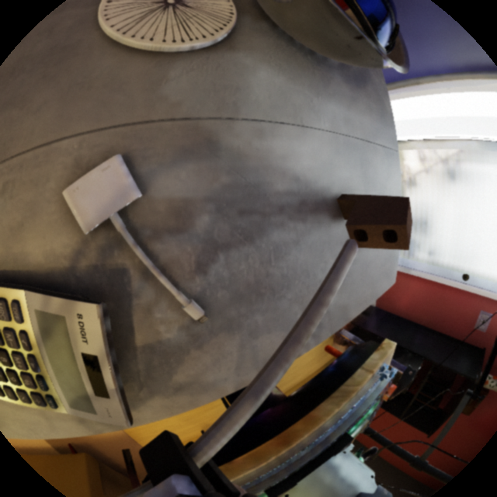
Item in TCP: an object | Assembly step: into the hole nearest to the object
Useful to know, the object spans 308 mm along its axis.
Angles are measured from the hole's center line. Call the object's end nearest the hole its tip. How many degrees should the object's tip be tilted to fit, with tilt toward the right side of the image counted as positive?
-3.9°

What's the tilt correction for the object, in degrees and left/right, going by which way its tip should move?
3.9° left

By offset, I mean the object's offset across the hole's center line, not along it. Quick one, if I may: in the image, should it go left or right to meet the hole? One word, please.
right

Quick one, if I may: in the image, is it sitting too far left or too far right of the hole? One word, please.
left

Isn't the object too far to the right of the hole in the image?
No

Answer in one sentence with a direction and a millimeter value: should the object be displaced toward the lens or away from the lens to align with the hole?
It should be displaced 4 mm away from the lens.

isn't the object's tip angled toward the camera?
no

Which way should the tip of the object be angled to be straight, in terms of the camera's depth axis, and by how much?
Toward the camera, 6.7°

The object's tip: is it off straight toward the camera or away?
Away, by 6.7°.
